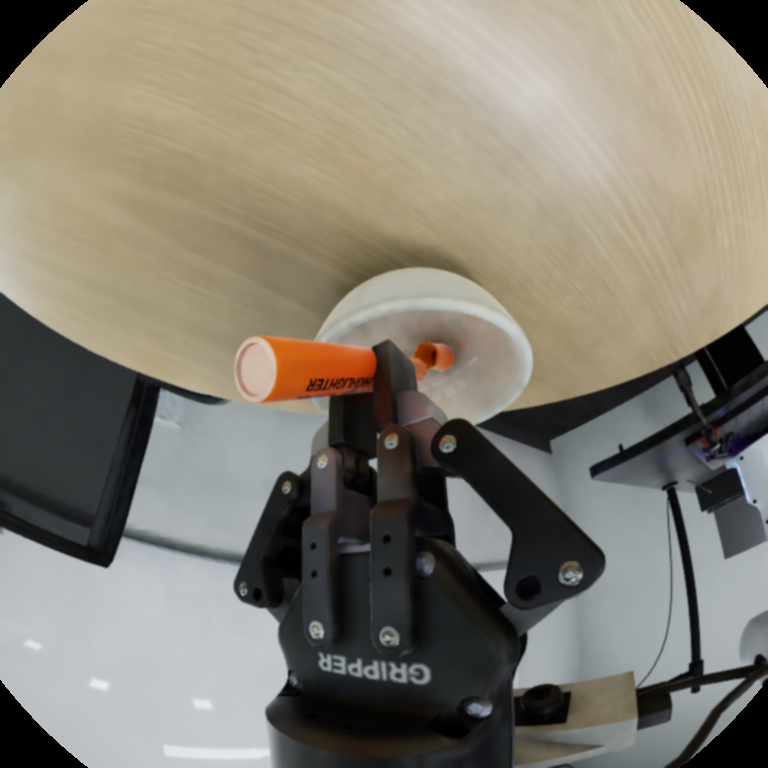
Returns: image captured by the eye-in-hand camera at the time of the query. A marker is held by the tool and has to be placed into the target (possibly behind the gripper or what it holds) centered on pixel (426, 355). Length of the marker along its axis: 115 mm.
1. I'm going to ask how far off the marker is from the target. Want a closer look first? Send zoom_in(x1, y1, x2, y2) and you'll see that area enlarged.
zoom_in(360, 330, 470, 440)
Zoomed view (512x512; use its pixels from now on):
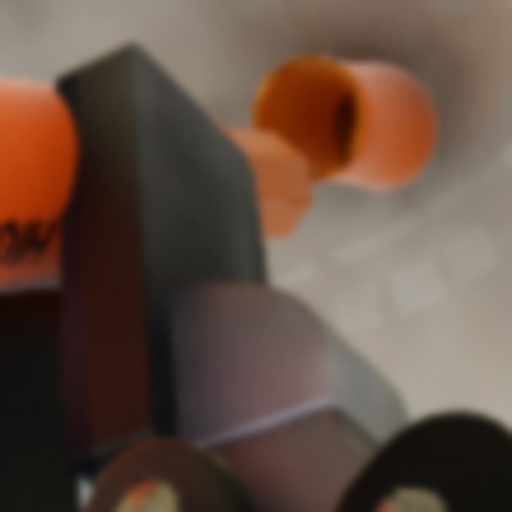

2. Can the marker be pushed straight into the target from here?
No. Tilt the marker's tail end 4° further from the camera, pivoting on its leading end. Shift the marker 9 mm toward the top of the picture and 7 mm further from the camera. Then slide it straight in.

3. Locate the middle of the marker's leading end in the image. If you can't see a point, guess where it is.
(261, 187)

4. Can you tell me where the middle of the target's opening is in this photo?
(307, 118)

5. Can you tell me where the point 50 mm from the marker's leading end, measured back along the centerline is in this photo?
(61, 185)

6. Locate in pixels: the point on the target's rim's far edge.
(258, 116)

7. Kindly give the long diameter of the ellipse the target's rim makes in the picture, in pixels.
108 px

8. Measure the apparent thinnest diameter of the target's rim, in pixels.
99 px

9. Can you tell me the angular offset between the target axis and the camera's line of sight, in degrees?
24°

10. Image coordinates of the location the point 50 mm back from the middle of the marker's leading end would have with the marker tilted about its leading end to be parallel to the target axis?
(26, 187)

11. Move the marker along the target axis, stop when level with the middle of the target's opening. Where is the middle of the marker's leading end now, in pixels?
(351, 188)
